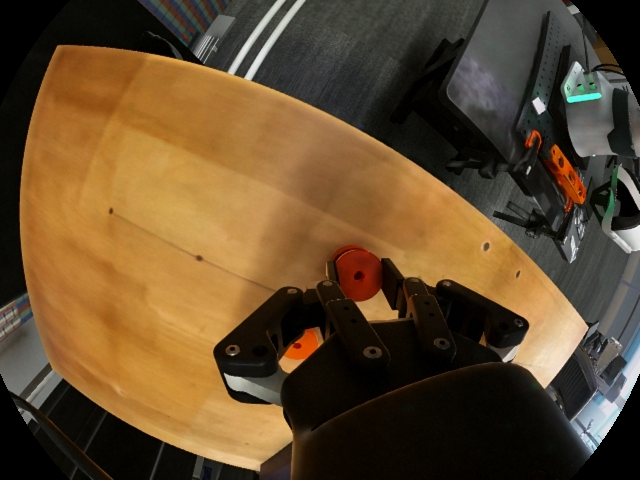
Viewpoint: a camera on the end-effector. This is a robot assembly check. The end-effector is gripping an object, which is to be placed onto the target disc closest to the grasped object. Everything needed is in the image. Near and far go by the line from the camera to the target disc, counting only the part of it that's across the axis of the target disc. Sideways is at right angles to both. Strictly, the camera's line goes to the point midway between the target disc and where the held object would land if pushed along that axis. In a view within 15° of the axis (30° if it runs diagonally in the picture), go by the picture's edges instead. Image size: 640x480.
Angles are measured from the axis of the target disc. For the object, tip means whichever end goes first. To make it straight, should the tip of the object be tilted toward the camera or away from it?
The tip should be tilted 19° toward the camera.
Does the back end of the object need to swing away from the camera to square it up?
Yes
